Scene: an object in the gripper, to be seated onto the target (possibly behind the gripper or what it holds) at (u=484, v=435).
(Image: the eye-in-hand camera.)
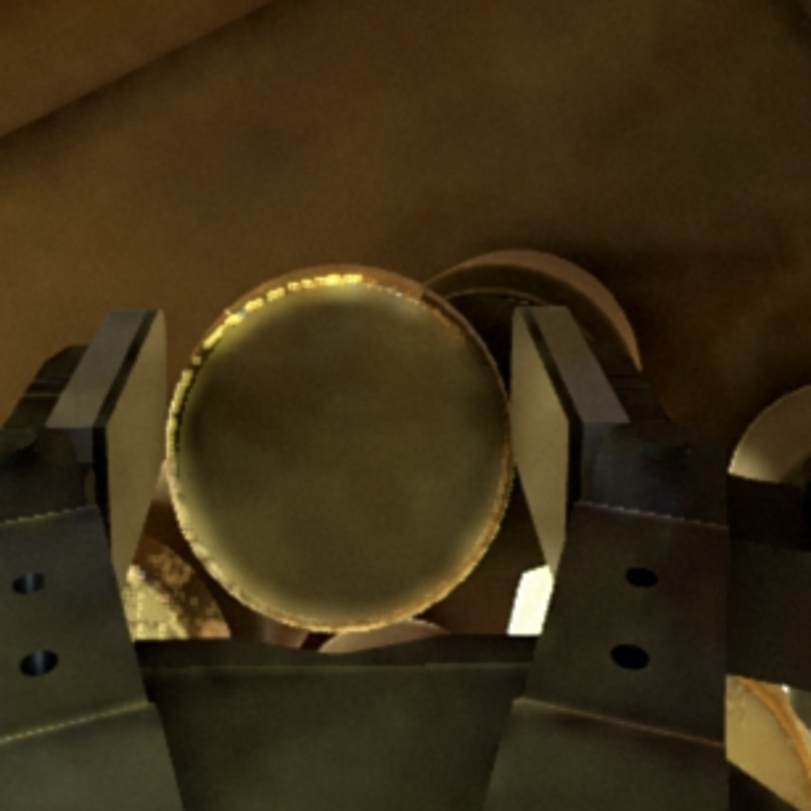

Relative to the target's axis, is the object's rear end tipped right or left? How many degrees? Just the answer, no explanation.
13 deg right
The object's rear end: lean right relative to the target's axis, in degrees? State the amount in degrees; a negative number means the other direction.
13
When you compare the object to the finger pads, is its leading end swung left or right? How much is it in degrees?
0 deg
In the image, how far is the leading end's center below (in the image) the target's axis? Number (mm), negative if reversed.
-1.8
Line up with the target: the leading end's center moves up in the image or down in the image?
Down
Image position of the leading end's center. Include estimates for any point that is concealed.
(341, 436)
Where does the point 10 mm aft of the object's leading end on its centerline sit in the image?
(340, 448)
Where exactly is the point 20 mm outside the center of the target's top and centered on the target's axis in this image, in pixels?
(468, 466)
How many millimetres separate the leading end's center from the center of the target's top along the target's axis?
Hard to tell from nearly end-on: probably 5 to 25 mm. A look from the side would settle it.
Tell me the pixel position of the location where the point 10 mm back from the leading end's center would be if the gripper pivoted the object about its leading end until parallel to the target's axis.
(324, 452)
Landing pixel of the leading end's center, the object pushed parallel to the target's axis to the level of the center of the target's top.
(361, 417)
